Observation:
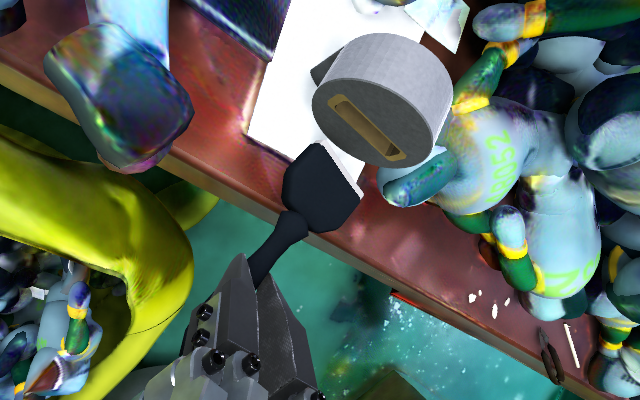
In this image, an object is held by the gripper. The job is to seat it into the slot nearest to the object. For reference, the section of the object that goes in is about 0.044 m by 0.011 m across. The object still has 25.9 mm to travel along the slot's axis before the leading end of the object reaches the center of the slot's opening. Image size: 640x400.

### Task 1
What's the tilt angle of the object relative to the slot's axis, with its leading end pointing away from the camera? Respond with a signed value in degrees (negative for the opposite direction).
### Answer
2

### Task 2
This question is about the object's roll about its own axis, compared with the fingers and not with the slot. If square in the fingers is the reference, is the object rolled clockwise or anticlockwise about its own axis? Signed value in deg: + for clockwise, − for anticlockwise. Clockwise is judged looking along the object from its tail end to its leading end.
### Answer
1

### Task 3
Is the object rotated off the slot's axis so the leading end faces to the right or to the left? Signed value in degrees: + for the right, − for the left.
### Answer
12

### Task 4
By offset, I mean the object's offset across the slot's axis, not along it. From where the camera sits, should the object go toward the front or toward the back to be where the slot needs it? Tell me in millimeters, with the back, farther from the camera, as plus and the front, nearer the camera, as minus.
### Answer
-5 mm

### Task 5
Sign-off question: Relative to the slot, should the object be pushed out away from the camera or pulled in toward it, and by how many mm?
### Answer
In toward the camera, 5 mm

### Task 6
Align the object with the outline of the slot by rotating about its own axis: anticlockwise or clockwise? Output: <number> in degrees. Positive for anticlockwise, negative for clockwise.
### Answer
9

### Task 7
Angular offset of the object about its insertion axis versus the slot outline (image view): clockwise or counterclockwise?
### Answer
clockwise
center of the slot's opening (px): (367, 130)
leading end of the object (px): (341, 168)
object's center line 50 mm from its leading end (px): (282, 235)
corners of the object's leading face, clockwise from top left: (316, 139), (325, 138), (365, 195), (355, 194)
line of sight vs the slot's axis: 56°
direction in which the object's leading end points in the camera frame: [0.62, -0.71, 0.33]
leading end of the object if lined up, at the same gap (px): (348, 167)
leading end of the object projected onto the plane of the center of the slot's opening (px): (360, 132)
